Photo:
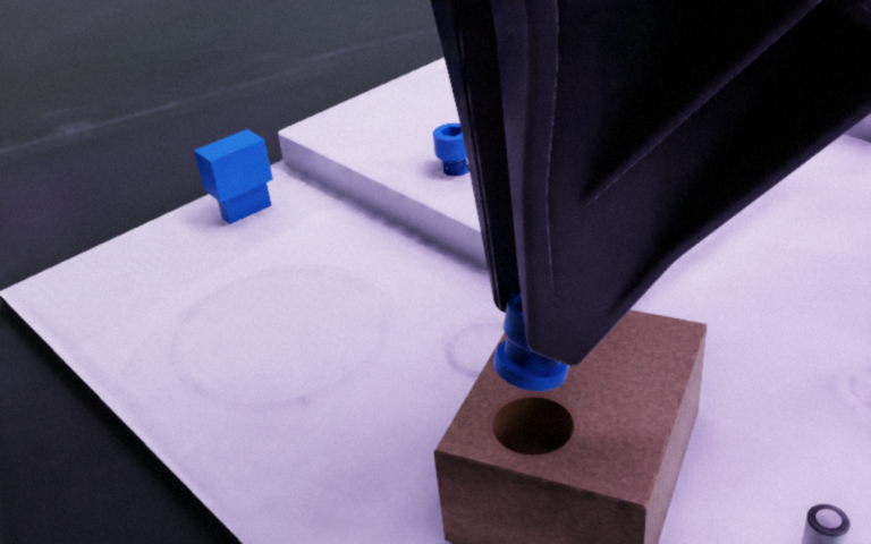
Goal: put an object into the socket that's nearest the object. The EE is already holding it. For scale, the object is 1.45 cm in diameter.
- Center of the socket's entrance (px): (532, 425)
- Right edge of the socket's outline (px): (573, 424)
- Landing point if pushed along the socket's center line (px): (531, 426)
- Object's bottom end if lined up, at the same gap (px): (530, 368)
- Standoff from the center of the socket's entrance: 15 mm
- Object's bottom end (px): (529, 370)
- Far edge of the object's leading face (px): (527, 349)
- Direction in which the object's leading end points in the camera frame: [-0.12, 0.87, 0.49]
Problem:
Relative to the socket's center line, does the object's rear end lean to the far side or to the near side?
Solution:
Far side
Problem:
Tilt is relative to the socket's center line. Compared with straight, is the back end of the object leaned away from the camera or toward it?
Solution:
Away from the camera
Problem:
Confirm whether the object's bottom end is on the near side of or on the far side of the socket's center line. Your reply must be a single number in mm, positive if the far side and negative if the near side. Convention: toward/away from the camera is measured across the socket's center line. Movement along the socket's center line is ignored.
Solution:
0
